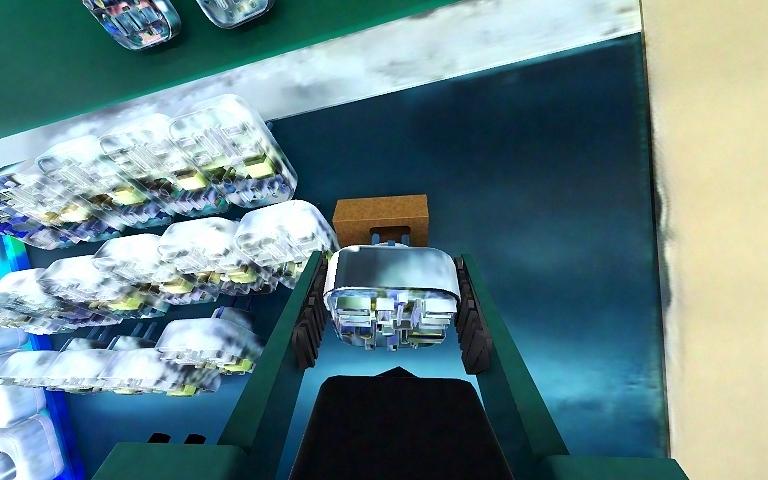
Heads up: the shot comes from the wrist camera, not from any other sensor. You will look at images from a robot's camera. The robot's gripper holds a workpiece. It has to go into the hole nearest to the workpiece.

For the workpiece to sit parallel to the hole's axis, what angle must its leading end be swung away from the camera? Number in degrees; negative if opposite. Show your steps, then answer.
If it were straight, the workpiece would be seen about 44° from end-on
It's seen about 51° from end-on
Its rear end leans 51 - 44 = 7° away from the camera, so its leading end points towards the camera
Final answer: 7
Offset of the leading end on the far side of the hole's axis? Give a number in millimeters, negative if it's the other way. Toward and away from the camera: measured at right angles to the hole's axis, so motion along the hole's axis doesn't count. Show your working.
Leading end at (390, 234), hole at (390, 231)
Gap along the axis ≈ 1.1 mm
Pushed straight in, it lands at (390, 233)
Its miss has a component of 2.4 px away from the camera
Scale that way ≈ 1.11 px/mm
Offset = 2.4 / 1.11 = 2.2 mm
Final answer: 2.2
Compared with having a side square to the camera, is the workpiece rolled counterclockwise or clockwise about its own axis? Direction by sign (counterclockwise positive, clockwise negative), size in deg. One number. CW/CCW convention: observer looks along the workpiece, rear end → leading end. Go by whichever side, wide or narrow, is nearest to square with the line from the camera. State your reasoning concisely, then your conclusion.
Across its leading end, its midline runs from (373, 234) to (407, 235)
Square to the camera, that would run from (373, 234) to (408, 234)
So it's rolled about 2° clockwise
Final answer: -2
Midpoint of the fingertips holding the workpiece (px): (390, 272)
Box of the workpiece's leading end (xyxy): [373, 232, 408, 237]
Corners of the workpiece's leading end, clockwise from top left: (373, 232), (408, 233), (407, 237), (373, 236)
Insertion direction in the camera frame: [0.04, -0.71, 0.70]
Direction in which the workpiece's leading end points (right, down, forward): [0.02, -0.79, 0.61]
